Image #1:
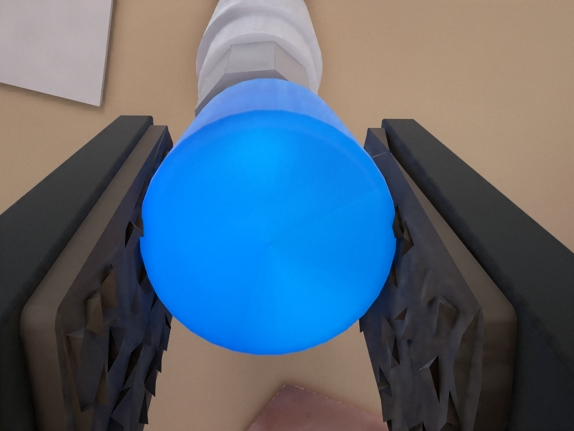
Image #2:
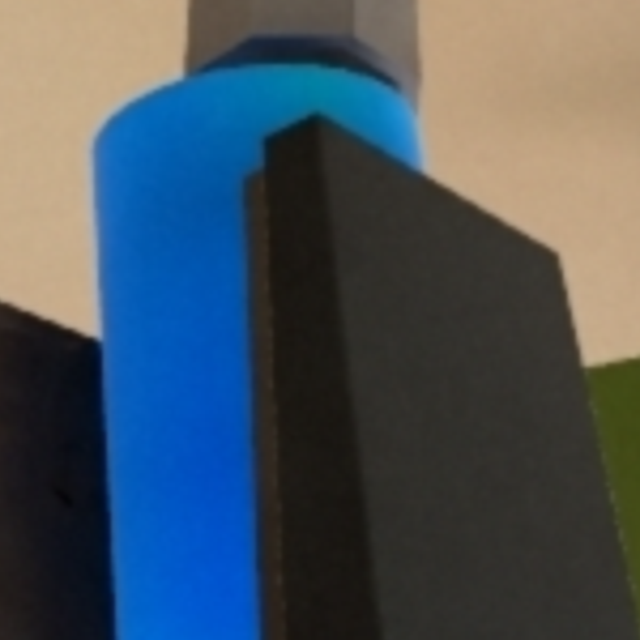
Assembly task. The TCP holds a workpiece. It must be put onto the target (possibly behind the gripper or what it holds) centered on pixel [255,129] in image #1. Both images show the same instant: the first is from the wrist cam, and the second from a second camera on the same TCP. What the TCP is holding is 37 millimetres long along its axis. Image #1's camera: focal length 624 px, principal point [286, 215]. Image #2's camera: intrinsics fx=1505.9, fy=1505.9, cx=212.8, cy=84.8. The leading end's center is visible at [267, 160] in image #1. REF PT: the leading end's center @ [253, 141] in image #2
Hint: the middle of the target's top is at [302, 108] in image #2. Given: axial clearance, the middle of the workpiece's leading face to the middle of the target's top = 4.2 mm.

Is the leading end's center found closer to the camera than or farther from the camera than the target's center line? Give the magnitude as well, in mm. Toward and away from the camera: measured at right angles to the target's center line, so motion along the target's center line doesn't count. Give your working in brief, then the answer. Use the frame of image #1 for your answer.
Image #1: leading end at [267, 160], target at [255, 129]
Image #2: leading end at [253, 141], target at [302, 108]
Let g be the gap along the axis, d the offset away from image #1's camera, and s the offset to the right in image #1
s ≈ 1.9 mm
In image #1 it looks 4.5 mm out along the axis: 0.34 g + 0.94 d - 0.03 s = 4.5
In image #2 it looks 2.5 mm out along the axis: 0.81 g - 0.46 d + 0.36 s = 2.5
Solving: g = 4.1 mm, d = 3.3 mm
=> Farther, 3.3 mm
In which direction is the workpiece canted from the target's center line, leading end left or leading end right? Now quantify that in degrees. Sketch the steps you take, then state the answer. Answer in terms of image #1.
Leading end at [267, 160]
30 mm back along its center line: [268, 220]
If it were straight, that would be at [266, 270]
The difference has a component of 0.2 px right
At about 9.63 px/mm, that's 0.2 / 9.63 = 0.0 mm
Its back end leans asin(0.0 / 30) = 0° that way
=> 0 degrees
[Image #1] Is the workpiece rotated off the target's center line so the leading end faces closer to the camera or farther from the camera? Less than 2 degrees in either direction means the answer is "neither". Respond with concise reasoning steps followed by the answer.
Leading end at [267, 160]
30 mm back along its center line: [268, 220]
If it were straight, that would be at [266, 270]
The difference has a component of 47.2 px closer to the camera
At about 8.33 px/mm, that's 47.2 / 8.33 = 5.7 mm
Its back end leans asin(5.7 / 30) = 11° that way, so its leading end points farther from the camera
=> Farther
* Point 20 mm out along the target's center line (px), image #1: [252, 184]
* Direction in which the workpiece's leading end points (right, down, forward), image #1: [-0.03, -0.29, 0.96]
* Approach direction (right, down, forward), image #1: [-0.02, -0.46, 0.89]
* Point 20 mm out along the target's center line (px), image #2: [301, 345]
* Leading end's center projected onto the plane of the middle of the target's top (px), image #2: [254, 96]
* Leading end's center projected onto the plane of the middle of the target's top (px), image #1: [267, 150]
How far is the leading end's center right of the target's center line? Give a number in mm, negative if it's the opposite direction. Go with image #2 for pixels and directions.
-3.6
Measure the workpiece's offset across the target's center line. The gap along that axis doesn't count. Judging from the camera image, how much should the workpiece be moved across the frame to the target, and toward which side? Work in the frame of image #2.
3.6 mm toward the right
